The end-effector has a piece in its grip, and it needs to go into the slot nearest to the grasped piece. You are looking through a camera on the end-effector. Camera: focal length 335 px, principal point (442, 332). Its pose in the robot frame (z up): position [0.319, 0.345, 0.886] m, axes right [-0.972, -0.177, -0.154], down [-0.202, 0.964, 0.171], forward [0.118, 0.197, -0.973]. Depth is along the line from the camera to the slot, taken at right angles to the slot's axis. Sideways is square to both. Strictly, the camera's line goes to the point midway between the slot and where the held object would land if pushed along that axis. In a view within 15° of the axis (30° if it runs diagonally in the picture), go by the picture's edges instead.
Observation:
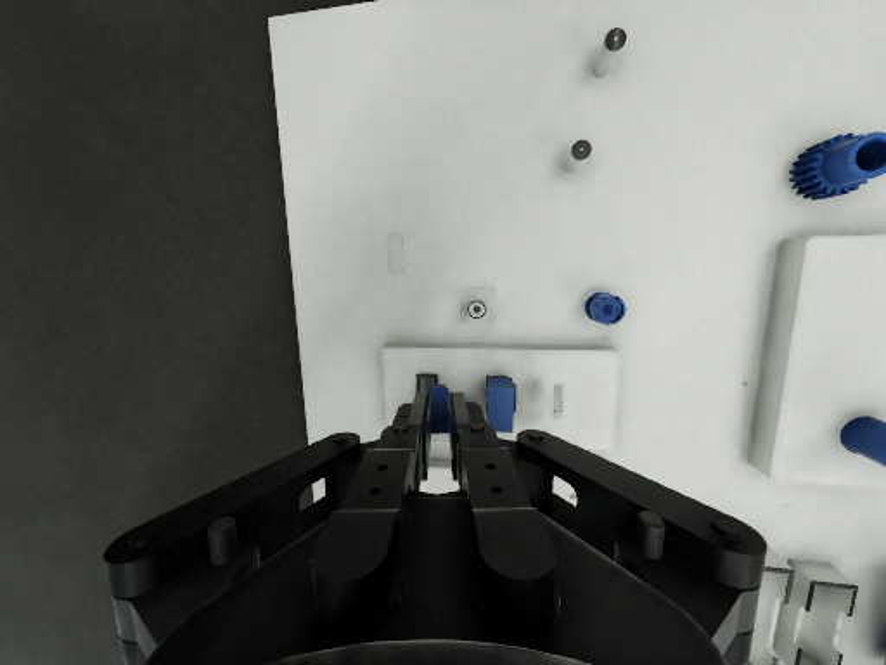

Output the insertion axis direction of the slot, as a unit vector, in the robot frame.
[0.00, 0.00, -1.00]
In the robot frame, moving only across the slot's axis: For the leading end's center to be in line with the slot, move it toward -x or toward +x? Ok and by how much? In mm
+x, 7.0 mm
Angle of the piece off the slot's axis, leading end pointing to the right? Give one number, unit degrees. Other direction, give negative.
-7
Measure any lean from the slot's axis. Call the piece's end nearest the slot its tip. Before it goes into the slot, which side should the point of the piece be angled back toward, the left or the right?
It should be angled back toward the right.
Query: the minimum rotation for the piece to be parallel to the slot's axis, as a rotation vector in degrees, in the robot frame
[-3, 8, 0]
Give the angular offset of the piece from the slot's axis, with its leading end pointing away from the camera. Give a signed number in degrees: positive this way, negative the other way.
5
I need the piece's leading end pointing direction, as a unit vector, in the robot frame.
[0.13, 0.05, -0.99]
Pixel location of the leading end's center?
(439, 401)
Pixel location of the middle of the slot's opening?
(427, 395)
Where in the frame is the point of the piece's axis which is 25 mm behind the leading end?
(438, 422)
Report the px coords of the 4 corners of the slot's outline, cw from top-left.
(419, 377), (434, 377), (435, 413), (421, 413)
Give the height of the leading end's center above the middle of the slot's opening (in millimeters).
1.3 mm
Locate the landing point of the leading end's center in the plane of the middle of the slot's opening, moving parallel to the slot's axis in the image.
(440, 401)
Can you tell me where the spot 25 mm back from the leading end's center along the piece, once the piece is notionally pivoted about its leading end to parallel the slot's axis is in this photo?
(430, 423)
